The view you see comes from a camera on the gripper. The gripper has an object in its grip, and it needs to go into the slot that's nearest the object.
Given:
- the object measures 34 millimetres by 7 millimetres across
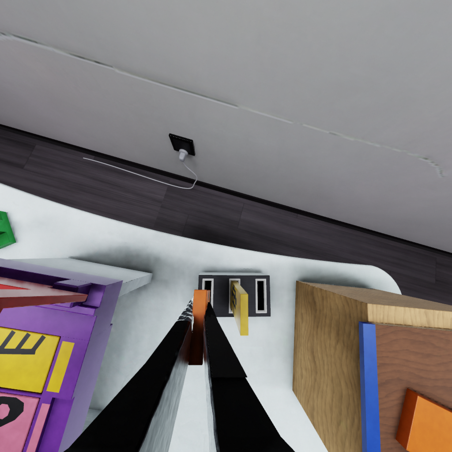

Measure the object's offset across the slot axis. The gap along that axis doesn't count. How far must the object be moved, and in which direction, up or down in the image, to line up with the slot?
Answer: 3 mm up

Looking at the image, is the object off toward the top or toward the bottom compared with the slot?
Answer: It's off toward the bottom of the image.

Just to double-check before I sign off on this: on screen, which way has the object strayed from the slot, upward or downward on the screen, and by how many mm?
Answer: Downward, 3 mm

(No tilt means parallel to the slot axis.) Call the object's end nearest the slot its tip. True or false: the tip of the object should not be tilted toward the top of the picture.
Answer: False

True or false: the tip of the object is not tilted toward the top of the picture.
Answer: True
